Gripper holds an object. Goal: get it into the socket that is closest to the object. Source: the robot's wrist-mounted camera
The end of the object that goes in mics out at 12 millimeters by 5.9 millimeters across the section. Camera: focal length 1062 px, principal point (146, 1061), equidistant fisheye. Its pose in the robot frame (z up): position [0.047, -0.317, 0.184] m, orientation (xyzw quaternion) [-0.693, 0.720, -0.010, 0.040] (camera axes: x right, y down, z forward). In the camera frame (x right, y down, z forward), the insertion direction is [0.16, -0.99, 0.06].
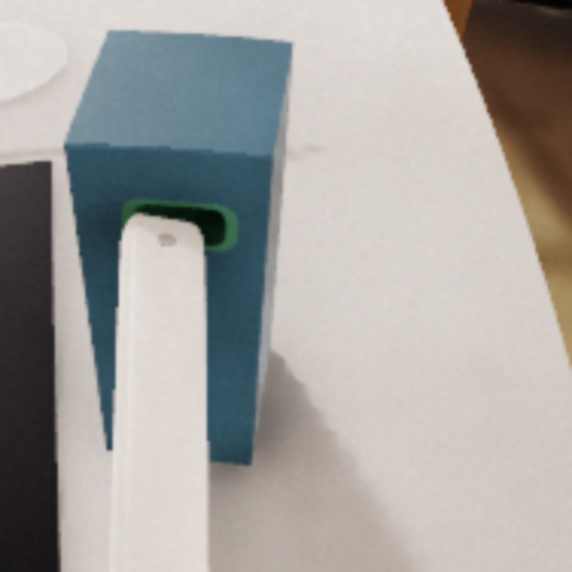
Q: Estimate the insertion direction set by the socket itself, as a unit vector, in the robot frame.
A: [0.98, -0.19, 0.00]

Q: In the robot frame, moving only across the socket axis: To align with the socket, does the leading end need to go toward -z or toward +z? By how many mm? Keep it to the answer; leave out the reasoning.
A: 2.7 mm -z

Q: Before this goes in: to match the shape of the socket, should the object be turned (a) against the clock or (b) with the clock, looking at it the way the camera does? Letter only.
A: a

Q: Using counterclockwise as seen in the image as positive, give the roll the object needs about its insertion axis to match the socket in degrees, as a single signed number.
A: 15

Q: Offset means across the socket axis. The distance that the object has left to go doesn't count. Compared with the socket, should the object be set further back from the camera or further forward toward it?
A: Further back

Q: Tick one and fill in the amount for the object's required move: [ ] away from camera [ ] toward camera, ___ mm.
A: Away from camera, 2.3 mm

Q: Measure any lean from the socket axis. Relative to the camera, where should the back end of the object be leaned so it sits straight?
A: Away from the camera

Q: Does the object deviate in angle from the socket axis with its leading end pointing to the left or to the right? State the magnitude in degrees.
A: 8 degrees left

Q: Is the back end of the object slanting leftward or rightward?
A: It slants rightward.

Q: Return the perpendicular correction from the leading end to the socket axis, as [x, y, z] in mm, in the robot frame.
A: [-0.4, -2.0, -2.7]

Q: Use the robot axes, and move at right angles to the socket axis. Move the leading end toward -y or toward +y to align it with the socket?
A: -y

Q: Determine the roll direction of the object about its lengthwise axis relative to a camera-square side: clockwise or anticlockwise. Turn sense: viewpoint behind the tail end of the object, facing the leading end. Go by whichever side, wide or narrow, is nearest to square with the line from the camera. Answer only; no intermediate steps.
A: clockwise
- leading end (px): (162, 225)
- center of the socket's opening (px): (179, 225)
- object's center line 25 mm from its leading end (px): (161, 333)
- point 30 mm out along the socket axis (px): (148, 355)
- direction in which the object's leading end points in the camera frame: [0.01, -1.00, 0.09]
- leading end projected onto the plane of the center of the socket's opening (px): (166, 212)
